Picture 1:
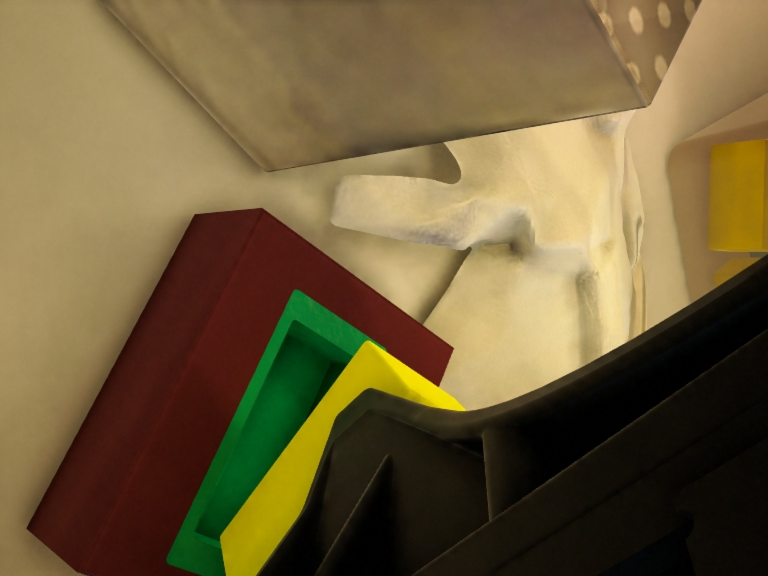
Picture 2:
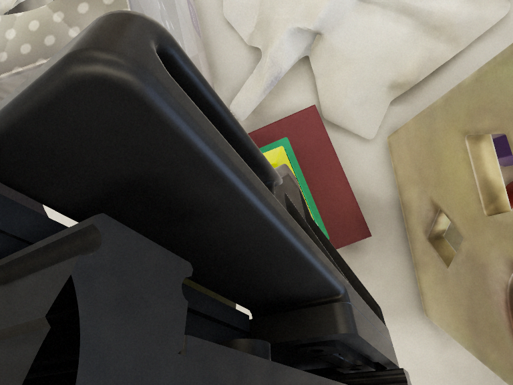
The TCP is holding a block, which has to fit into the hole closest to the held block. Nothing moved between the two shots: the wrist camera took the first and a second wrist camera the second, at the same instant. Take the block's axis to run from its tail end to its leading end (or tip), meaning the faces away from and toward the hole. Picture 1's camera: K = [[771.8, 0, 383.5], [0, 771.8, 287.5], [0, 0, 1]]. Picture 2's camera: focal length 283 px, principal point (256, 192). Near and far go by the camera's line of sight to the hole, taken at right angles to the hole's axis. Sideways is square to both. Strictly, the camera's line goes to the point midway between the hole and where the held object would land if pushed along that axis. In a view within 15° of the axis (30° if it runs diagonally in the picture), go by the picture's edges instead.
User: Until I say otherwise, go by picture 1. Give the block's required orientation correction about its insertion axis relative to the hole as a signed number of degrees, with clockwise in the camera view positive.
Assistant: -2°
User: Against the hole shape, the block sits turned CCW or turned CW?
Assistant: CW
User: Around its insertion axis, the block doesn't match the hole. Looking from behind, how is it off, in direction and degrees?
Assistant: Clockwise by 2°
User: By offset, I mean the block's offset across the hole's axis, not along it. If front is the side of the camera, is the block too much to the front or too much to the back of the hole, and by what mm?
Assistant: Too much to the front, 1 mm.
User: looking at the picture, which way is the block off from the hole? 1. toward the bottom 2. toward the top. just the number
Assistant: 1
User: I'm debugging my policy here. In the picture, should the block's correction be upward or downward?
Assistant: Upward
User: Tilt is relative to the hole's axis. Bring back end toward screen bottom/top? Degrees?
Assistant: Toward screen top, 21°
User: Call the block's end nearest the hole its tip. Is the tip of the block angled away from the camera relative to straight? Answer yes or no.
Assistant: yes
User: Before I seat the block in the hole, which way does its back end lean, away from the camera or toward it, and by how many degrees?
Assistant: Toward the camera, by 17 degrees.
